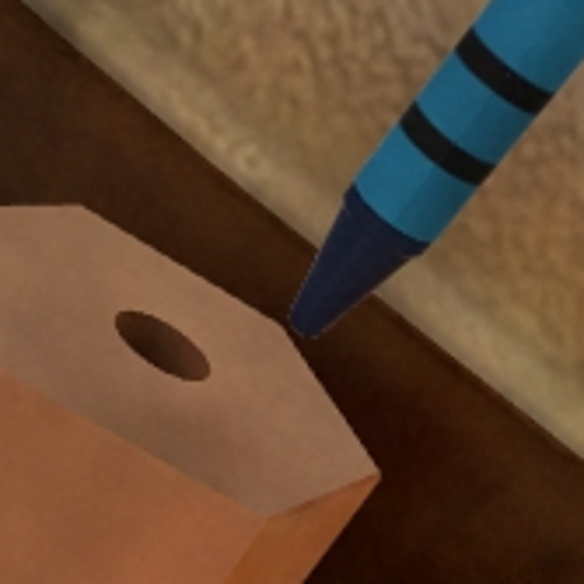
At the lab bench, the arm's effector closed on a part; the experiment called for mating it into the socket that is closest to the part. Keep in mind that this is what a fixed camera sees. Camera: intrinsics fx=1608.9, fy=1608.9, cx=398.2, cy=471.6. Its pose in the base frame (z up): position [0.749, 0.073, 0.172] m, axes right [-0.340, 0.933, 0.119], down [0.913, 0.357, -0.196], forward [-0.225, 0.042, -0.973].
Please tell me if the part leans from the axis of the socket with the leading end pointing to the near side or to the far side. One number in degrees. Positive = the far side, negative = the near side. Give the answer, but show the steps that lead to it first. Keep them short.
Leading end at (299, 330)
20 mm back along its center line: (458, 129)
If it were straight, that would be at (447, 115)
The difference has a component of 3.5 px to the near side
At about 2.66 px/mm, that's 3.5 / 2.66 = 1.3 mm
Its tail end leans asin(1.3 / 20) = 4° that way, so its leading end points to the far side
So: 4
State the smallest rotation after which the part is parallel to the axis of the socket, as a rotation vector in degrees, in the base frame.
[1, -4, 3]
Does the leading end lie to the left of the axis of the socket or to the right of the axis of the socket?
right
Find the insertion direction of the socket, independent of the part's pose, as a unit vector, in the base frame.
[0.79, -0.24, -0.57]
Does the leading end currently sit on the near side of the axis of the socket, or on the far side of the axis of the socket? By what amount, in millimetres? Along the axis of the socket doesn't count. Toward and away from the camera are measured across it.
3.8 mm to the near side
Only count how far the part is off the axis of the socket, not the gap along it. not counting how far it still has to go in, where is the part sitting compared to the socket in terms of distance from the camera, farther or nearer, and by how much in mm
nearer, 3.8 mm
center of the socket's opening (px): (163, 345)
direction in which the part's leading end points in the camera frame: [-0.60, 0.68, 0.42]
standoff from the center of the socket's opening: 9.0 mm
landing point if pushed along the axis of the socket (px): (238, 418)
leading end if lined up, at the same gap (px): (221, 257)
